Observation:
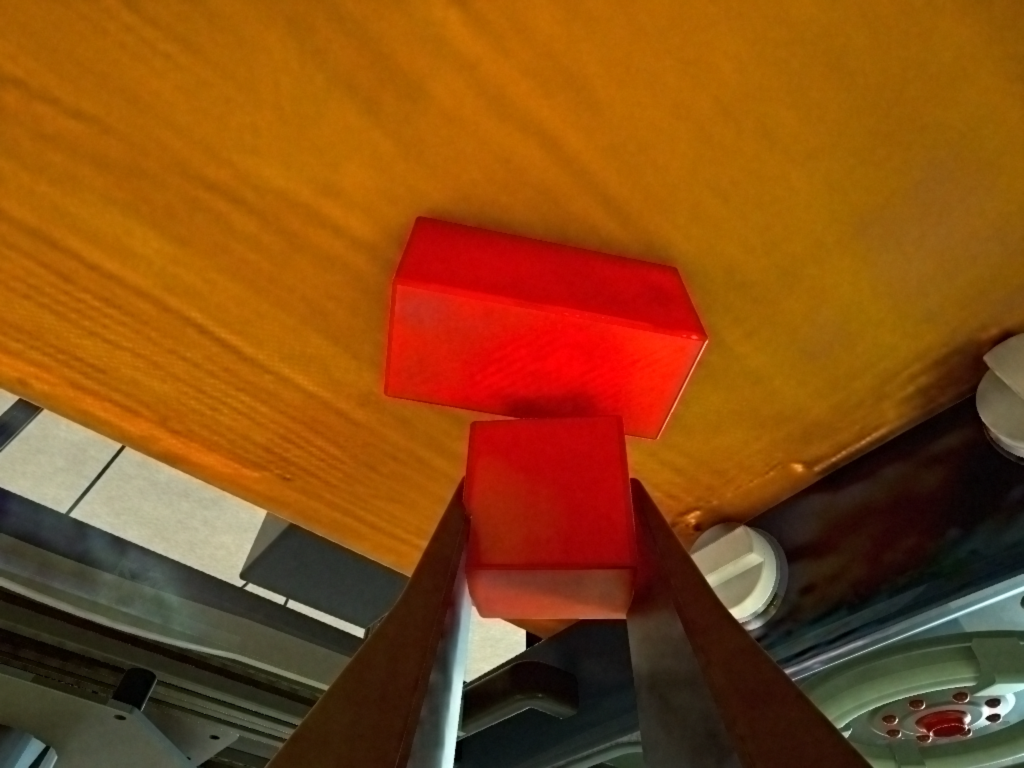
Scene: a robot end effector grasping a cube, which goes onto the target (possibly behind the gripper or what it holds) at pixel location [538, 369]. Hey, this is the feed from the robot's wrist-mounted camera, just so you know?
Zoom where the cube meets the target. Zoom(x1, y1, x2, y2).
zoom(170, 188, 750, 768)
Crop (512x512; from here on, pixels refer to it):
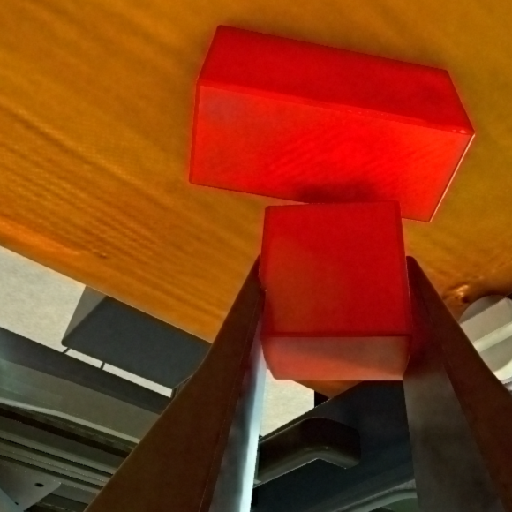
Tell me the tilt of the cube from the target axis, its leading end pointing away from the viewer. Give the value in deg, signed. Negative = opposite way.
-14
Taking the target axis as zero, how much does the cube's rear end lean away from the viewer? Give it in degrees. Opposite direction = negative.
14
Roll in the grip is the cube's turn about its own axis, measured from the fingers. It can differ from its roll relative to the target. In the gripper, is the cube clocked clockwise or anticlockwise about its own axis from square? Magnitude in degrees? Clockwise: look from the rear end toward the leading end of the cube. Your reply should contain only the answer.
6° anticlockwise
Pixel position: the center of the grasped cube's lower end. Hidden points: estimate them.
[335, 235]
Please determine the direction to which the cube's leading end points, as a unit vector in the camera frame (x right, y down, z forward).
[0.03, -0.79, 0.61]
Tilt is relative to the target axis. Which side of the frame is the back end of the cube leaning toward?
Left
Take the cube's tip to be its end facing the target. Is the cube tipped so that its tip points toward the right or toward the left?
Its tip points toward the right.
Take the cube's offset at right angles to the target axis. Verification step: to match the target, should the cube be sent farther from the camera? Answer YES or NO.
NO
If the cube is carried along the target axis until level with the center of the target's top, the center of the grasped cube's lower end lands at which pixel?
[334, 218]
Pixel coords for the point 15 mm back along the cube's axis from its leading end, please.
[335, 294]
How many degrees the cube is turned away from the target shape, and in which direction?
17° counterclockwise
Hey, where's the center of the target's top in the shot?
[325, 160]
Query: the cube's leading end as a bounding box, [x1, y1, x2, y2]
[263, 198, 401, 265]
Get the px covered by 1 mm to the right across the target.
4.4
